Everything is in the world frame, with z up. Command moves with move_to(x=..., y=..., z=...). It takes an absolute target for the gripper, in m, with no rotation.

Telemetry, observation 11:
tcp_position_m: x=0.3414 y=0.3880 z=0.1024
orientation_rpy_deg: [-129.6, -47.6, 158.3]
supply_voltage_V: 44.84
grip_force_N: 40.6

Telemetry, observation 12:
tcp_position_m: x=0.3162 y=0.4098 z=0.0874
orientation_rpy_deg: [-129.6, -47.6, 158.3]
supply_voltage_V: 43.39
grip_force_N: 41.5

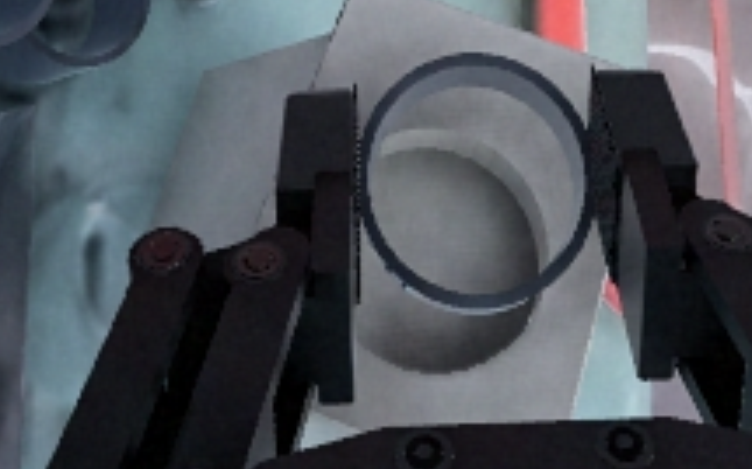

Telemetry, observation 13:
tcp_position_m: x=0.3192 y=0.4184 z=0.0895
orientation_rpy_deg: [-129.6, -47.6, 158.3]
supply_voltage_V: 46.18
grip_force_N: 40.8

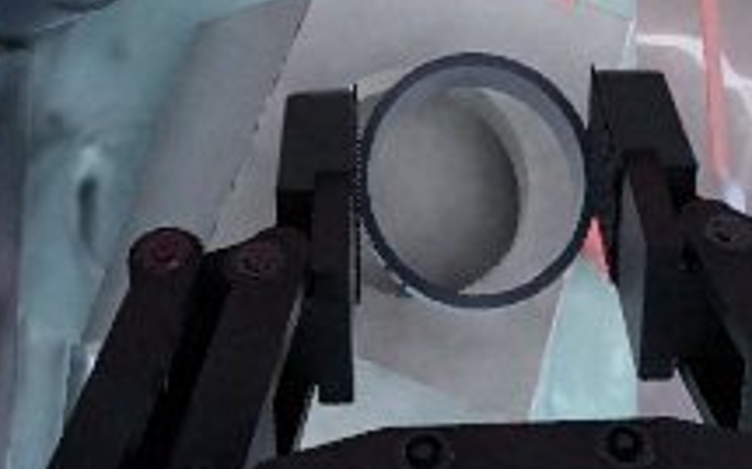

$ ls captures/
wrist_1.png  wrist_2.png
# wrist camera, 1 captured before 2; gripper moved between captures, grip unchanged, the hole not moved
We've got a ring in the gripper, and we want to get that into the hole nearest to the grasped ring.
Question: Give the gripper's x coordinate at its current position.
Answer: 0.3192
